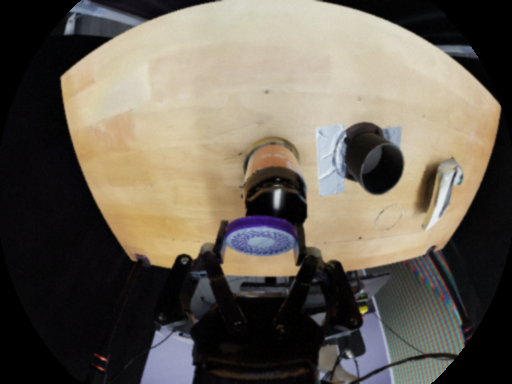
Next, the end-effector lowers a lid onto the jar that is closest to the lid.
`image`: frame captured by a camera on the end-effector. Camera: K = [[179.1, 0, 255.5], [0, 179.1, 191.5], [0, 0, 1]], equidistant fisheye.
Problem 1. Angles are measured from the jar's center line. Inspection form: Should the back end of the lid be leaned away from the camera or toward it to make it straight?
The back end should be leaned 16° toward the camera.
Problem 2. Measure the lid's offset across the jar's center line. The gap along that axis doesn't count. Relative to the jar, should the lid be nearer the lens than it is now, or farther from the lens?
Nearer
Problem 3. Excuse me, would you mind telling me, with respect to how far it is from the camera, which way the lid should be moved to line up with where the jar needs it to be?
Nearer the camera
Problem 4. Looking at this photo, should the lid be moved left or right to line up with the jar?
It should be moved right.
